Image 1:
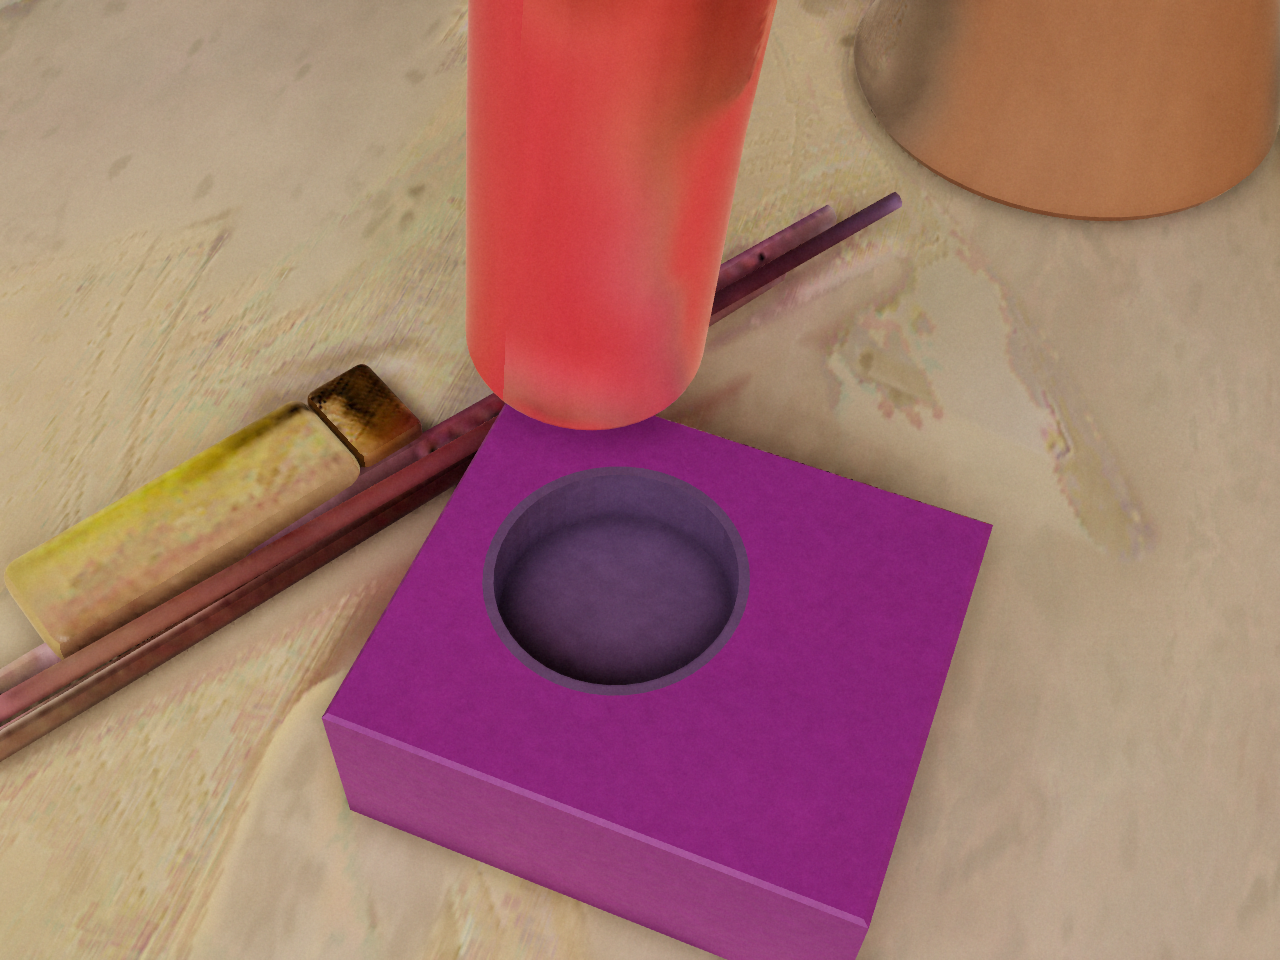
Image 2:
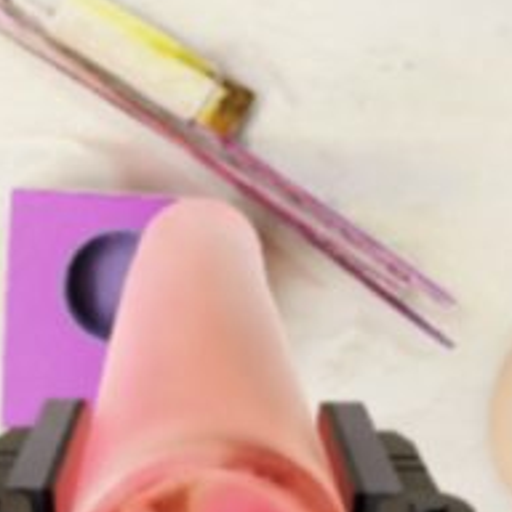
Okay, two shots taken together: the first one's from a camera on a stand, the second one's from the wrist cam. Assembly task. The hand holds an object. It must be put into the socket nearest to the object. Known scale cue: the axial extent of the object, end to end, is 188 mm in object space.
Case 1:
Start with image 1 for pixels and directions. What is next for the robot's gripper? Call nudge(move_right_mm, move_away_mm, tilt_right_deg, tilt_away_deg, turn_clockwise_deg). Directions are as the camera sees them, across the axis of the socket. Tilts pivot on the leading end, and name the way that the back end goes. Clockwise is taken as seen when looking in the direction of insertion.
nudge(5.2, -28.2, -5, 2, 0)
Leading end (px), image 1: x=586, y=337
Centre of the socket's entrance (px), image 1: x=617, y=574
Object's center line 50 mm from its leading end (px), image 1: x=617, y=83
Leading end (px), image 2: x=200, y=256
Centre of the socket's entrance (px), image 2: x=122, y=288
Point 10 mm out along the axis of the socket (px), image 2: x=120, y=293
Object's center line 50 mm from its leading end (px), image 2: x=202, y=296
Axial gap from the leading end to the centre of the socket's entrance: 23.5 mm
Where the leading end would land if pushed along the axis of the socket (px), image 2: x=198, y=248
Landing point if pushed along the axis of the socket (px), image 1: x=586, y=431
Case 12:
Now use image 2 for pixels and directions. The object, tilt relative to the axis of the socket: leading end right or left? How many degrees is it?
0 degrees
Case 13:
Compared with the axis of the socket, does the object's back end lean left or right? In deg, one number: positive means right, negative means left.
0
